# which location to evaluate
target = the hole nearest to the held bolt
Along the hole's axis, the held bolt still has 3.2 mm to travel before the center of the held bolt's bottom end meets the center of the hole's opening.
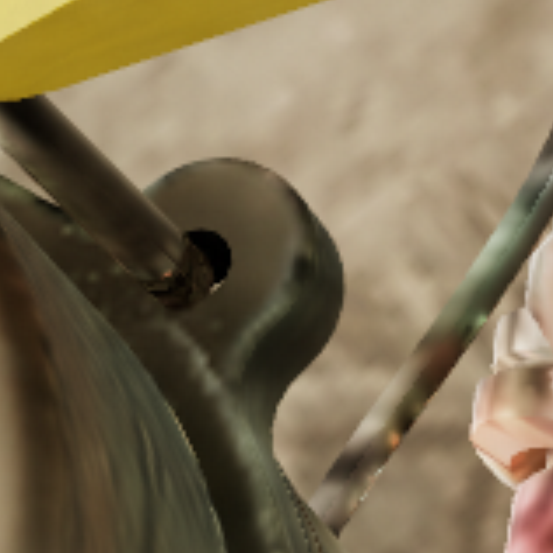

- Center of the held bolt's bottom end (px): [184, 281]
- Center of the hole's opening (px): [197, 263]
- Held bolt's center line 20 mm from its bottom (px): [97, 195]
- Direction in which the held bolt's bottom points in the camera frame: [0.36, 0.38, 0.85]
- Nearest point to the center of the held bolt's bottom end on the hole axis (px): [184, 248]
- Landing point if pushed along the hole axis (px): [197, 296]

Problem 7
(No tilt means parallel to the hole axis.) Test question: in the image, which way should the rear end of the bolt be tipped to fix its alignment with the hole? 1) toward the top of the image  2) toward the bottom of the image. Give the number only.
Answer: 1

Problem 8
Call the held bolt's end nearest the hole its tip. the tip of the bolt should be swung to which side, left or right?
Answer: left

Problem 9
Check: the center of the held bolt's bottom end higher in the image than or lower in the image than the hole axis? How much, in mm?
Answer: 2.9 mm lower

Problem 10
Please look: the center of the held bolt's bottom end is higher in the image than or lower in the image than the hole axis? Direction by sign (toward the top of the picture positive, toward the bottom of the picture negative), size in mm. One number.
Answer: -2.9
